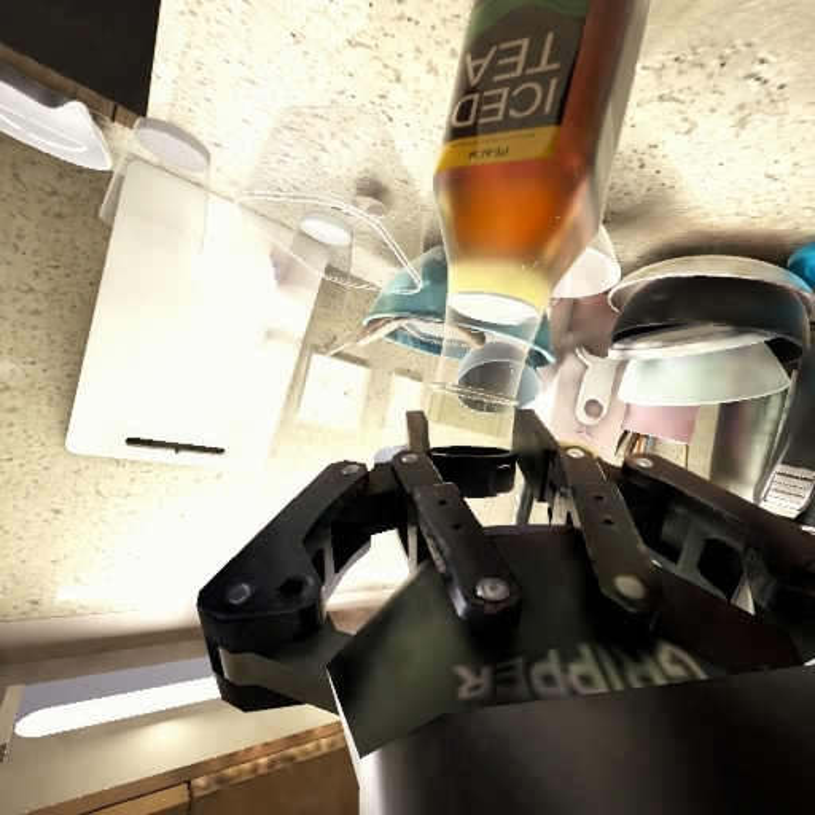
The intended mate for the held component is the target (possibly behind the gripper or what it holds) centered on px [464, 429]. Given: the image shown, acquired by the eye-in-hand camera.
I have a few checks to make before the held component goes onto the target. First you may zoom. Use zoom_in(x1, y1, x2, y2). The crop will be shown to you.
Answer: zoom_in(390, 410, 550, 570)
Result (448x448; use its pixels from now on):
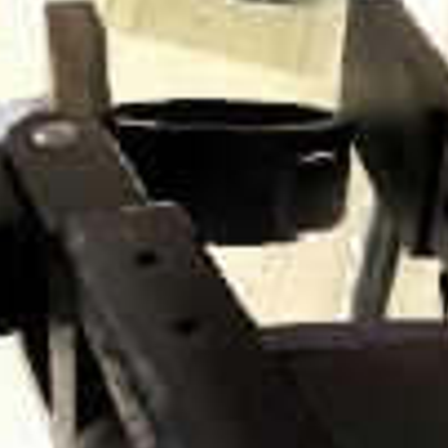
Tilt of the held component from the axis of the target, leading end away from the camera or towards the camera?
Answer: Towards
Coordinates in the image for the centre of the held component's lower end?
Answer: [218, 112]
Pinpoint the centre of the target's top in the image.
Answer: [208, 53]
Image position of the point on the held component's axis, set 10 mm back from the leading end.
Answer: [217, 179]
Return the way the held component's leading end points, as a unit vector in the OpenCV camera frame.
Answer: [0.01, -1.00, -0.01]
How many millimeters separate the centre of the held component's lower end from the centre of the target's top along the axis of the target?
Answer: 8.1 mm
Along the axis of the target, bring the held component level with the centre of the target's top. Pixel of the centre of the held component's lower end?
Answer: [230, 59]
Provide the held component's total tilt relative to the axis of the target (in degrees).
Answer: 13
